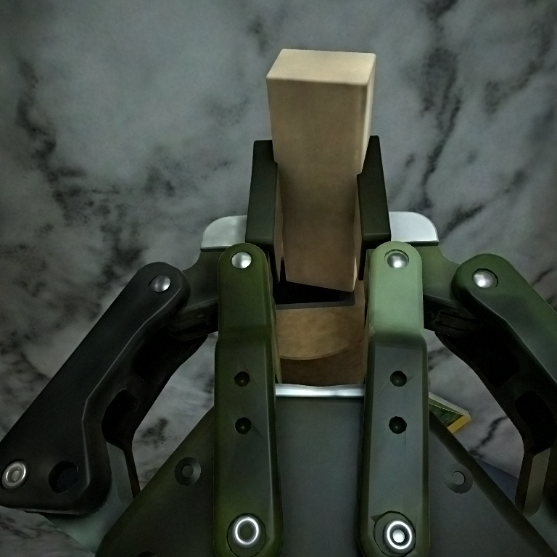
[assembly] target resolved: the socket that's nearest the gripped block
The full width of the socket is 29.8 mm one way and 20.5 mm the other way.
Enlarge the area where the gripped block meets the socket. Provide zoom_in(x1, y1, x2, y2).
zoom_in(160, 10, 500, 350)
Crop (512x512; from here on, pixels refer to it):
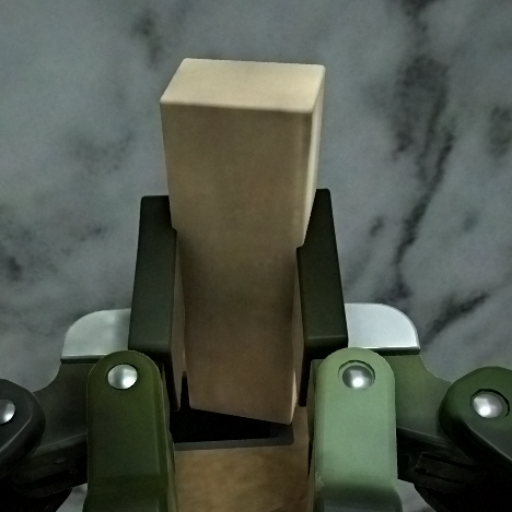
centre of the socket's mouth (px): (213, 407)
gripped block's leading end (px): (246, 394)
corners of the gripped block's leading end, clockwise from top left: (204, 364), (301, 379), (290, 426), (189, 409)
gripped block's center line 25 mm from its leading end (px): (245, 318)
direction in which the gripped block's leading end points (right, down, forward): [0.08, 0.64, 0.76]
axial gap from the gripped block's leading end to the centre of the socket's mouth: 3 mm
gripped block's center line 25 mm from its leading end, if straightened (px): (244, 318)
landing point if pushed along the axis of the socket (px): (246, 402)
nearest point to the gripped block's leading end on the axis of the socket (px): (212, 399)

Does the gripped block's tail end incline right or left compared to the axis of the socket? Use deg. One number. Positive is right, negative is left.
0

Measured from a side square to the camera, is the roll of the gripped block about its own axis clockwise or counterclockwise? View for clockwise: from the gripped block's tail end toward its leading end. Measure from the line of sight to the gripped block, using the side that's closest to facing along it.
clockwise

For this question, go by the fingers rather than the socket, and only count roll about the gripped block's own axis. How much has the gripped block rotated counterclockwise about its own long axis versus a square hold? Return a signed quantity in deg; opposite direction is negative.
-13

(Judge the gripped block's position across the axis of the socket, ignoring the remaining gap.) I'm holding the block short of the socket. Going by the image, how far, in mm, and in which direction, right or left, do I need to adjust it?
8 mm, left

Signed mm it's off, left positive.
-8 mm

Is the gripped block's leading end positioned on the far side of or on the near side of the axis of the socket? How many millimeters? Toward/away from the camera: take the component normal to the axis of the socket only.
1 mm to the far side

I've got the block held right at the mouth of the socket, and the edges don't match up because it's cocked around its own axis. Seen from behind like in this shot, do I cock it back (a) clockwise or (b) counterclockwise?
b

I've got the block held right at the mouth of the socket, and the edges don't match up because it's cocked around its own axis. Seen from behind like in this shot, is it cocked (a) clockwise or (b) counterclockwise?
a
